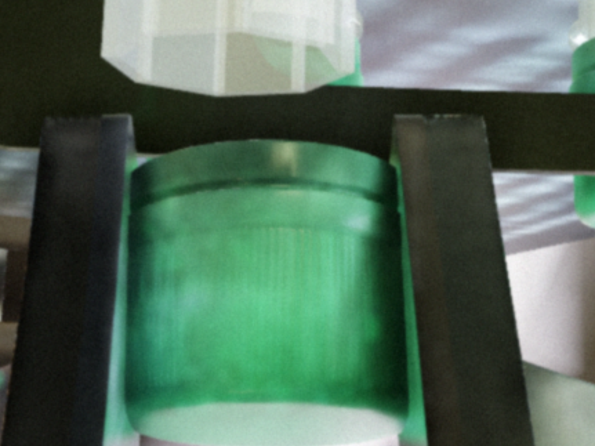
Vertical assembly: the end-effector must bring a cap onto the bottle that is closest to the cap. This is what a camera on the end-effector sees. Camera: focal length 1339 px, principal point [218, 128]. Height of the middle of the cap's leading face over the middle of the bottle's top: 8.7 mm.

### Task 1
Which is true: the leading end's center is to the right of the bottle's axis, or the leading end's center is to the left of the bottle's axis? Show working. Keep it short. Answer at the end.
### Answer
Leading end at [265, 190], bottle at [230, 64]
Gap along the axis ≈ 8.7 mm
Pushed straight on, it lands at [268, 95]
Its miss has a component of 39.8 px to the right
Scale that way ≈ 11.56 px/mm
Offset = 39.8 / 11.56 = 3.4 mm
So: Right

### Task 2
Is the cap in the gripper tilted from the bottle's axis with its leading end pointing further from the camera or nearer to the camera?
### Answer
Further

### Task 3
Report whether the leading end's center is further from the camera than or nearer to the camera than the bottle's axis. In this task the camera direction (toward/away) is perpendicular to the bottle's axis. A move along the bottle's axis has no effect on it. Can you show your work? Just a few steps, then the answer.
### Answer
Leading end at [265, 190], bottle at [230, 64]
Gap along the axis ≈ 8.7 mm
Pushed straight on, it lands at [268, 95]
Its miss has a component of 29.5 px further from the camera
Scale that way ≈ 3.11 px/mm
Offset = 29.5 / 3.11 = 9.5 mm
So: Further
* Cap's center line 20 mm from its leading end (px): [266, 419]
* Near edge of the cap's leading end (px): [269, 138]
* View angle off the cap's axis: 71°
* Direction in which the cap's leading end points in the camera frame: [0.01, -0.93, 0.37]
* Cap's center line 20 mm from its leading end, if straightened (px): [258, 422]
